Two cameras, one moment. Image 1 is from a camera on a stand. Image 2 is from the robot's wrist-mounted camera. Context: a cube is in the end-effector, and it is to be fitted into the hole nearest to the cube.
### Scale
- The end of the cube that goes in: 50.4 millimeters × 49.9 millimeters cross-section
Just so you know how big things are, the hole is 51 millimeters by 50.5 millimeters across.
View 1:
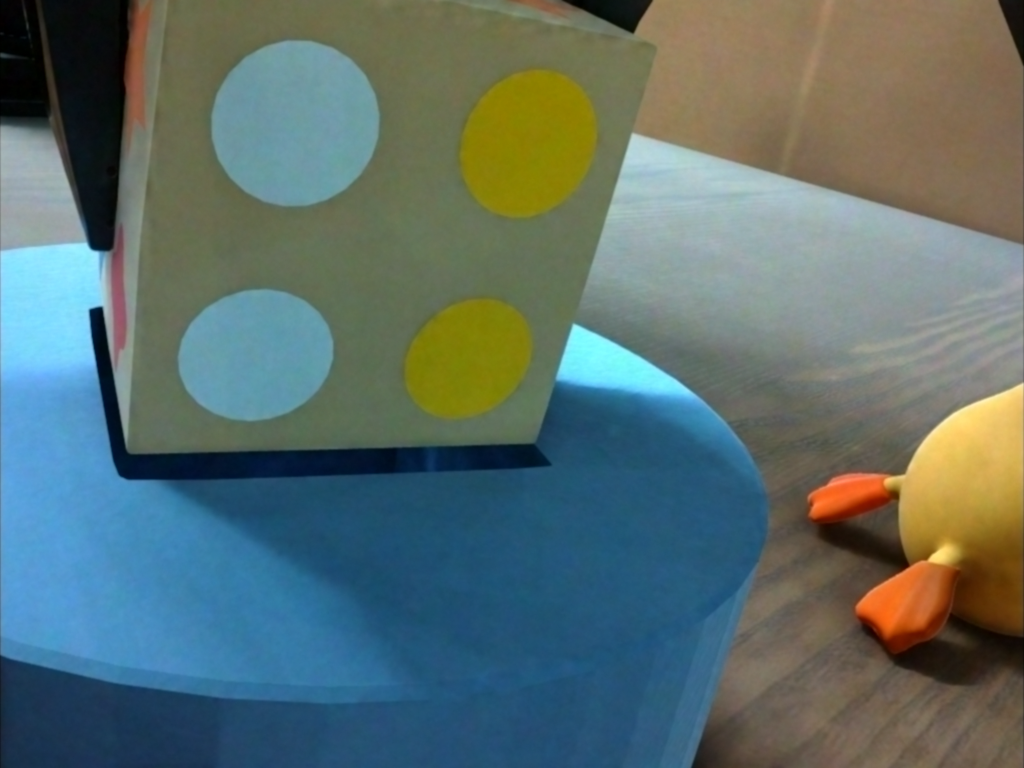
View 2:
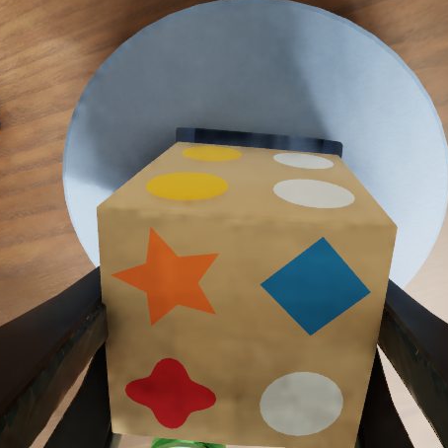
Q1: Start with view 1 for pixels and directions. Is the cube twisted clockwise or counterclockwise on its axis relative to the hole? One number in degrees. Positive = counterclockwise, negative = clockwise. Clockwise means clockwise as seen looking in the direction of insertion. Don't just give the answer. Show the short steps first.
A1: Across its leading end, its midline runs from (107, 351) to (469, 357)
Matched to the hole, that would run from (107, 350) to (469, 358)
So it's rolled about 1° counterclockwise
=> 1

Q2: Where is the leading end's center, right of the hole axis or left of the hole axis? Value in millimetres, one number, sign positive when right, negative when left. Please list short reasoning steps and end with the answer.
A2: Leading end at (302, 355), hole at (305, 381)
Gap along the axis ≈ 2.3 mm
Pushed straight in, it lands at (300, 371)
Its miss has a component of 5.7 px left
Scale that way ≈ 7.72 px/mm
Offset = 5.7 / 7.72 = 0.7 mm
=> -0.7

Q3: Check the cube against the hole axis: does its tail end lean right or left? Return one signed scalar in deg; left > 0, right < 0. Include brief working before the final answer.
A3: Leading end at (302, 355)
30 mm back along its center line: (336, 134)
If it were straight, that would be at (331, 128)
The difference has a component of 6.2 px right
At about 8.45 px/mm, that's 6.2 / 8.45 = 0.7 mm
Its tail end leans asin(0.7 / 30) = 1° that way, so its leading end points left
=> -1

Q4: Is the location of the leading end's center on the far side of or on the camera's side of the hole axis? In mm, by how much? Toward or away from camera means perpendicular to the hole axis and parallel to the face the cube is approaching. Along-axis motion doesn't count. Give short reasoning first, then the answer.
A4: View 1: leading end at (302, 355), hole at (305, 381)
View 2: leading end at (250, 221), hole at (252, 208)
Let g be the gap along the axis, d the offset away from view 1's camera, and s the offset to the right in view 1
s ≈ -0.7 mm
In view 1 it looks 3.4 mm out along the axis: 0.92 g + 0.39 d = 3.4
In view 2 it looks 4.0 mm out along the axis: 0.49 g + 0.84 d - 0.25 s = 4.0
Solving: g = 2.3 mm, d = 3.2 mm
=> 3.2 mm to the far side

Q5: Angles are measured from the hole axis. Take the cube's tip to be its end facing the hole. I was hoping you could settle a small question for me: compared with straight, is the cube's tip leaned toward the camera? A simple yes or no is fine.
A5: No
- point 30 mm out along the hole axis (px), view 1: (334, 153)
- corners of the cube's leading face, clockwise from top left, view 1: (93, 269), (415, 285), (538, 451), (126, 464)
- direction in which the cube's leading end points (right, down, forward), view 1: [-0.23, 0.87, 0.44]
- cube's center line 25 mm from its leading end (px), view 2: (247, 265)
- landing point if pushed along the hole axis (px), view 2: (251, 217)

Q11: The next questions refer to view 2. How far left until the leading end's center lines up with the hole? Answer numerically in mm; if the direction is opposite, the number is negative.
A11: -0.2
